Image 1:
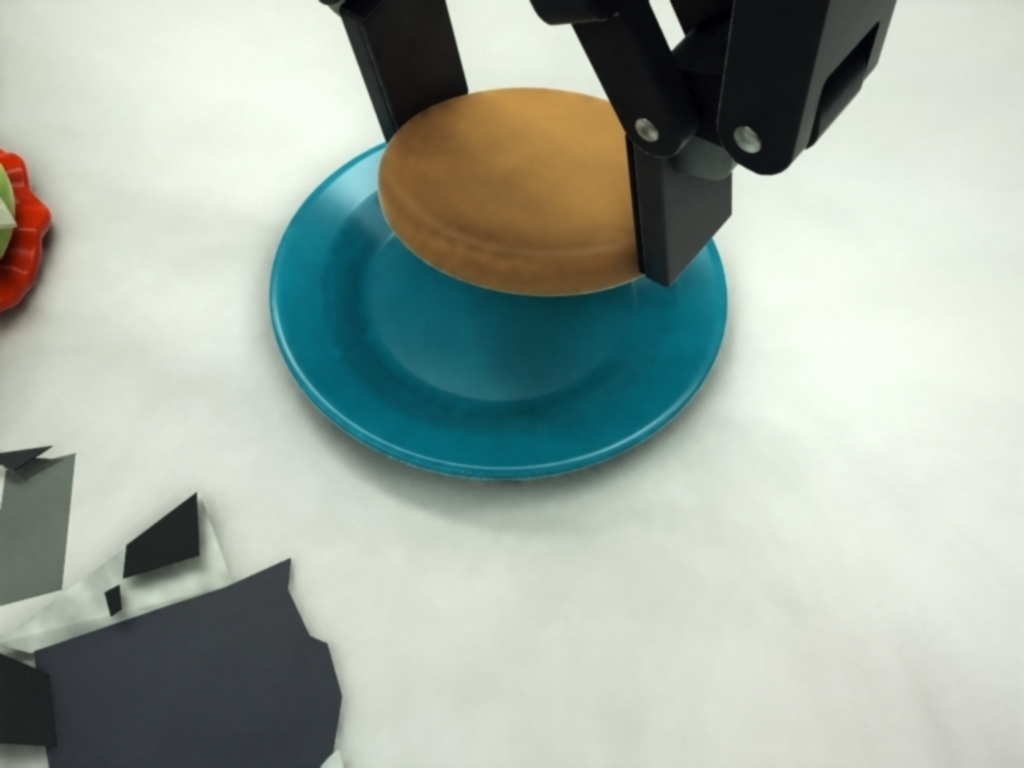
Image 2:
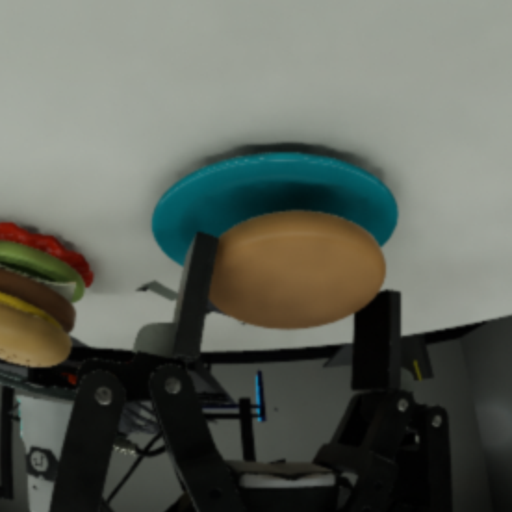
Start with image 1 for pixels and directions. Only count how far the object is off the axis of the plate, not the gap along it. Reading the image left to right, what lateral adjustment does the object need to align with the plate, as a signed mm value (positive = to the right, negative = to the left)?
-7.3 mm
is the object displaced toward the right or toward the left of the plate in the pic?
toward the right
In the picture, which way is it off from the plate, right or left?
right
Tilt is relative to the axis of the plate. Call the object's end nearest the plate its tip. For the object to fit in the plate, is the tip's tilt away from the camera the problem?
No
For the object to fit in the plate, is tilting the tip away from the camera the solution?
Yes
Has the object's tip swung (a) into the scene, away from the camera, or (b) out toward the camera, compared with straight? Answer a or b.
b
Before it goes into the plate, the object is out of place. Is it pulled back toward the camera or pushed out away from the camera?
Pushed out
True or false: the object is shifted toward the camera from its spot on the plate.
False
